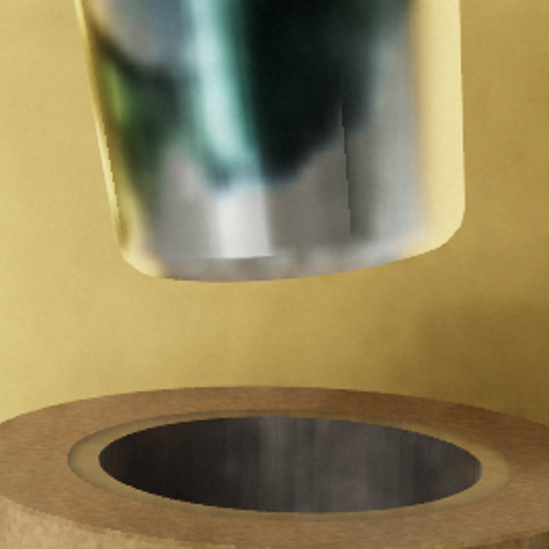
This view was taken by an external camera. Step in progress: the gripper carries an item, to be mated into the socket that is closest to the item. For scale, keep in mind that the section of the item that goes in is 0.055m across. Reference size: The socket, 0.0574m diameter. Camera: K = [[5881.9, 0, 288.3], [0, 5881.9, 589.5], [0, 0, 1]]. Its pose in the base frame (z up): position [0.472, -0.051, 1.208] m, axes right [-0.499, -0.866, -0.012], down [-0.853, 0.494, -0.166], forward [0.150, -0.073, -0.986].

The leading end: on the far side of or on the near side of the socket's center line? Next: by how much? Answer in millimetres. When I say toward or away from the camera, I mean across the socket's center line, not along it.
far side, 0.2 mm

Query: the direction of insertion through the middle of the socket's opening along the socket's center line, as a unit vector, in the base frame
[-0.77, 0.48, -0.43]

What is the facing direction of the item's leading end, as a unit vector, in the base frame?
[-0.84, 0.38, -0.38]

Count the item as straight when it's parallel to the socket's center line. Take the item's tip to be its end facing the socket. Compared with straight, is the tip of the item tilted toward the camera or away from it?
The tip is tilted 3° toward the camera.

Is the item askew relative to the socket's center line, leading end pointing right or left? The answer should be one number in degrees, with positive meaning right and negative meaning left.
+7

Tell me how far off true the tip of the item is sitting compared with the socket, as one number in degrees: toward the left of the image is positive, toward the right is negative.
-7°
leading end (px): [293, 254]
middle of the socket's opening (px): [290, 463]
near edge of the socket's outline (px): [289, 513]
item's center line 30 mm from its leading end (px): [273, 53]
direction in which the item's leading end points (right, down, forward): [0.10, 0.97, 0.22]
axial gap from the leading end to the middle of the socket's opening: 31.8 mm
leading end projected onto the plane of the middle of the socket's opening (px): [286, 462]
